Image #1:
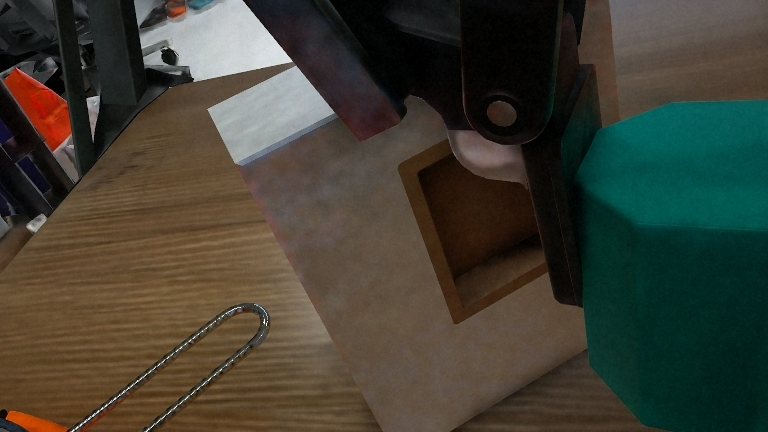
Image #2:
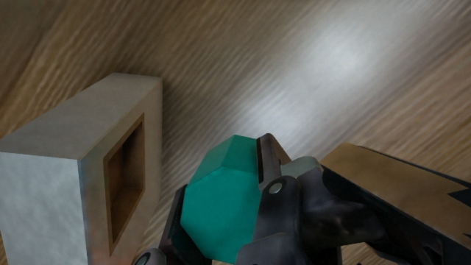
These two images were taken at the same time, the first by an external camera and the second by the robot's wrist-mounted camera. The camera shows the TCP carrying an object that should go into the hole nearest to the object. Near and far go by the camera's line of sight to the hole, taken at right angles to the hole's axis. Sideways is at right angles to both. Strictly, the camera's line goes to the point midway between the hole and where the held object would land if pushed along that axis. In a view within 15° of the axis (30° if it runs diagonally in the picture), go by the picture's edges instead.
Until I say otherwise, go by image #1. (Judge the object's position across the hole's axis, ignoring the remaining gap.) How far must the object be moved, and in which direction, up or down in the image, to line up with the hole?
14 mm down

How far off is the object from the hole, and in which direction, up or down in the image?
14 mm up

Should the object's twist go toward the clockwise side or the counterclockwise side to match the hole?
counterclockwise

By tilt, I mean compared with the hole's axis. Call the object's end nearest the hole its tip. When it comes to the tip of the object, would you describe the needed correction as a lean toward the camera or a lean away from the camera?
Toward

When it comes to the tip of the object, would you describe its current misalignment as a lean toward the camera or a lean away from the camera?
Away
